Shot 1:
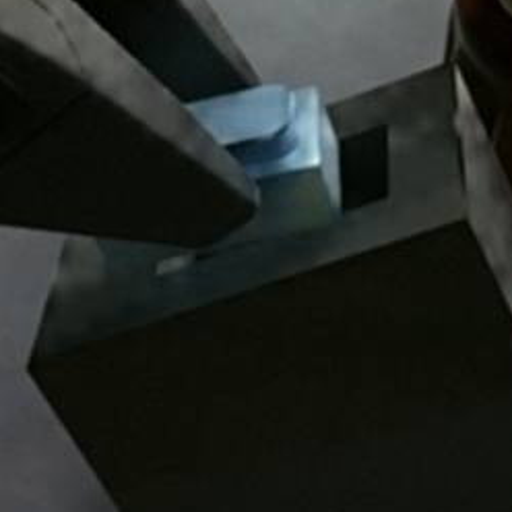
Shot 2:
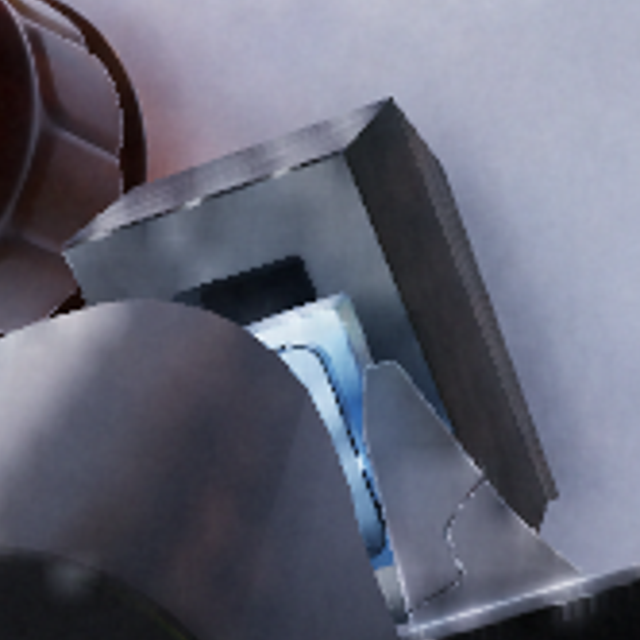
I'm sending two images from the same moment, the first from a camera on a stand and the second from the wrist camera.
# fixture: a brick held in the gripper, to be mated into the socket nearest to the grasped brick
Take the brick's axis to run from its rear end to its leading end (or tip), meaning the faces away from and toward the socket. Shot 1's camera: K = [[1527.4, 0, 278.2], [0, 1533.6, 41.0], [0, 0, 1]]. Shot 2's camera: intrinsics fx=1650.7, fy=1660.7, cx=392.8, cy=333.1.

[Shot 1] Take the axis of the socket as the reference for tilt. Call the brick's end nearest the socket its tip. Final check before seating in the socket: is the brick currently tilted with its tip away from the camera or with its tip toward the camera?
It is tilted with its tip 11° away from the camera.
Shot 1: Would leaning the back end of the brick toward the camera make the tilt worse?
Yes
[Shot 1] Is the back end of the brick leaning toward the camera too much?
Yes
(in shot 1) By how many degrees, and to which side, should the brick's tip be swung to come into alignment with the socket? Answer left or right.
5 degrees, right
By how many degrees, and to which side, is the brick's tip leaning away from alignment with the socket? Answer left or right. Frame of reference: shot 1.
5 degrees, left
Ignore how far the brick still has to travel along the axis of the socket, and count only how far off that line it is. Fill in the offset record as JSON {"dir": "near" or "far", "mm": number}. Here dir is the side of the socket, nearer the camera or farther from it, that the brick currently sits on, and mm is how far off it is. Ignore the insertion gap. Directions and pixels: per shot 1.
{"dir": "near", "mm": 4.0}
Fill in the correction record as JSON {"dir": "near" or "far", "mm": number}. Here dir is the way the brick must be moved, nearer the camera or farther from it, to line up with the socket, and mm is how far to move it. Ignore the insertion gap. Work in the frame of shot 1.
{"dir": "far", "mm": 4.0}
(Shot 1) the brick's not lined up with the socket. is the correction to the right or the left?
to the right
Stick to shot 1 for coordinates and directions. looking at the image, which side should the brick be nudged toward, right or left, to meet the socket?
right
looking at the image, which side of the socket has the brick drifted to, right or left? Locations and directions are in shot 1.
left
